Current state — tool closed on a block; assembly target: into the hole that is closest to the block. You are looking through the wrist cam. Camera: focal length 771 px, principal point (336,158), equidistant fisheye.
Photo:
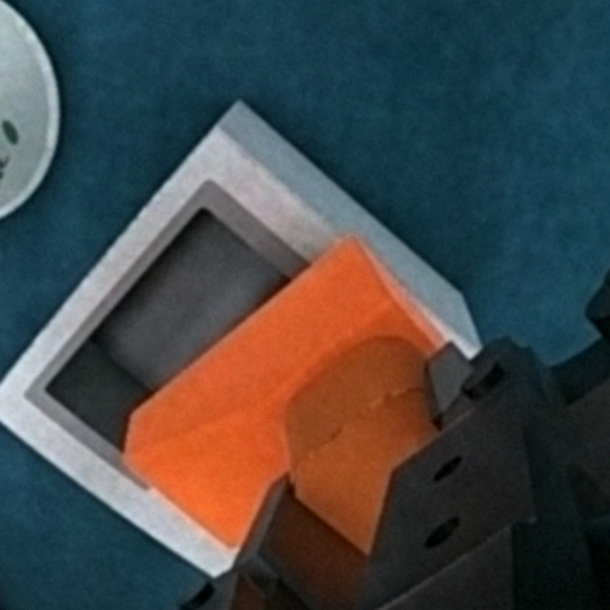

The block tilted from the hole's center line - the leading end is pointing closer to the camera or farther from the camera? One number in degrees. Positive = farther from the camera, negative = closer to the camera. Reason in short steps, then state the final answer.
Leading end at (285,378)
30 mm back along its center line: (300,451)
If it were straight, that would be at (275,456)
The difference has a component of 9.9 px closer to the camera
At about 4.47 px/mm, that's 9.9 / 4.47 = 2.2 mm
Its back end leans asin(2.2 / 30) = 4° that way, so its leading end points farther from the camera
Final answer: 4

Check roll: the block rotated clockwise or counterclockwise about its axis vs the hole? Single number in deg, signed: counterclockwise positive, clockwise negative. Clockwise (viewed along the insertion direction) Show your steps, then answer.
Across its leading end, its midline runs from (179,461) to (399,285)
Matched to the hole, that would run from (195,472) to (384,271)
So it's rolled about 8° clockwise
Final answer: -8

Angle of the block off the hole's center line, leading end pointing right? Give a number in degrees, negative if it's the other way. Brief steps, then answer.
Leading end at (285,378)
30 mm back along its center line: (300,451)
If it were straight, that would be at (275,456)
The difference has a component of 22.2 px right
At about 5.48 px/mm, that's 22.2 / 5.48 = 4.1 mm
Its back end leans asin(4.1 / 30) = 8° that way, so its leading end points left
Final answer: -8

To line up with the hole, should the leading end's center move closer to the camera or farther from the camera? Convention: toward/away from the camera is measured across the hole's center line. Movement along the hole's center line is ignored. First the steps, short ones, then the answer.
Leading end at (285,378), hole at (172,351)
Gap along the axis ≈ 14.8 mm
Pushed straight in, it lands at (289,348)
Its miss has a component of 37.0 px closer to the camera
Scale that way ≈ 3.71 px/mm
Offset = 37.0 / 3.71 = 10.0 mm
Final answer: Farther

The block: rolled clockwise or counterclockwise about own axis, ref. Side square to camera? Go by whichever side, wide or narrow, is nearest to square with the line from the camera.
Counterclockwise

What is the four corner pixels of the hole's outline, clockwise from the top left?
(202,204), (321,304), (150,473), (42,389)

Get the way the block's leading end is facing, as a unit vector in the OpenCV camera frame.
[-0.15, -0.18, 0.97]

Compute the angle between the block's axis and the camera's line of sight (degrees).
27 deg

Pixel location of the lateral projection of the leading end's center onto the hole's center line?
(159,381)

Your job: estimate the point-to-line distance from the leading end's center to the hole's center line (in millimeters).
28.1 mm
